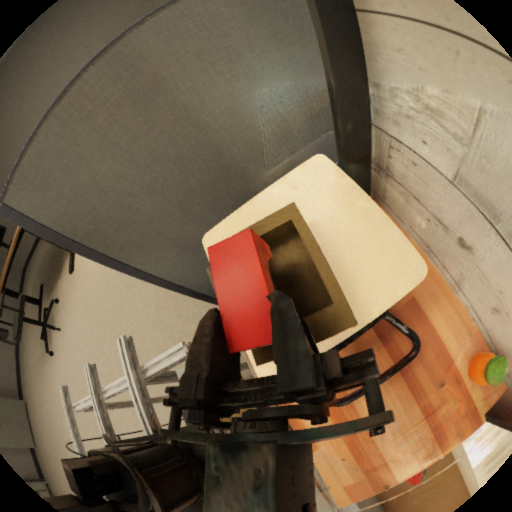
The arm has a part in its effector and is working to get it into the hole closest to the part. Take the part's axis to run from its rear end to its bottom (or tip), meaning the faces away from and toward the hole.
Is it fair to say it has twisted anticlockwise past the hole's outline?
No

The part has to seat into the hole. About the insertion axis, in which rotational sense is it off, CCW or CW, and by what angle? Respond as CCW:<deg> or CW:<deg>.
CW:6

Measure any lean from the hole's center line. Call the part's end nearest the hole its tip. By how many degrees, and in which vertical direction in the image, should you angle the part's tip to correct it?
4° down

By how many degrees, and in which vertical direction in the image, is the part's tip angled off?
4° up

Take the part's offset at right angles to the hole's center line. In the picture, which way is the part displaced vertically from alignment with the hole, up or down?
Down

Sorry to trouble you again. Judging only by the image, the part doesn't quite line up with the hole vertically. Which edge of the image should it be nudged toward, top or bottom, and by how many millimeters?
Top, 16.7 mm

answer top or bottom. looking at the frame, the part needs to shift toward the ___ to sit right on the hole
top

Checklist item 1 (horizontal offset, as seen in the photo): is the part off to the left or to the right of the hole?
Left

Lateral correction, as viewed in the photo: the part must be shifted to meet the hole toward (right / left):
Right

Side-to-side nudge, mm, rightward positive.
17.0 mm
